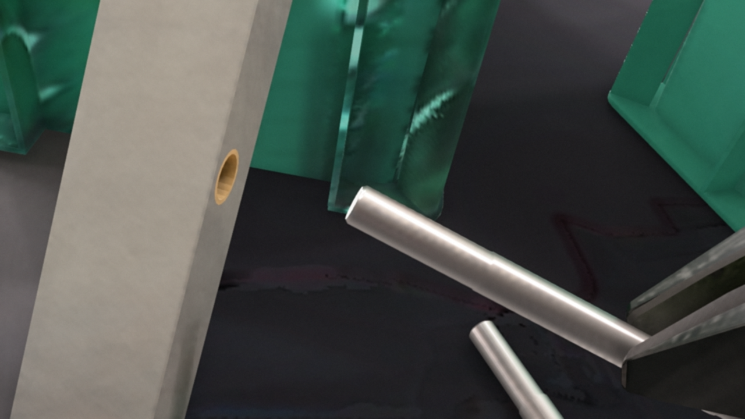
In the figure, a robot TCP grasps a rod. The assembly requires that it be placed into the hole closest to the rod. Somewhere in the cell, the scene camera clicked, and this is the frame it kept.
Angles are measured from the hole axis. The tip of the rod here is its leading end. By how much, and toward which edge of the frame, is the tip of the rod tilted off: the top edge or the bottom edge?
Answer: 11° toward the top edge

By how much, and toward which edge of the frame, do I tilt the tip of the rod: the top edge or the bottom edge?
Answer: 11° toward the bottom edge

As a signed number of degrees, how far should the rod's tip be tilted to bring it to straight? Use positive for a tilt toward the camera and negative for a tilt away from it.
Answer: -12°

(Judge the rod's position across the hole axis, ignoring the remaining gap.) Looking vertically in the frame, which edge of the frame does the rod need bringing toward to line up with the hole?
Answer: The bottom edge
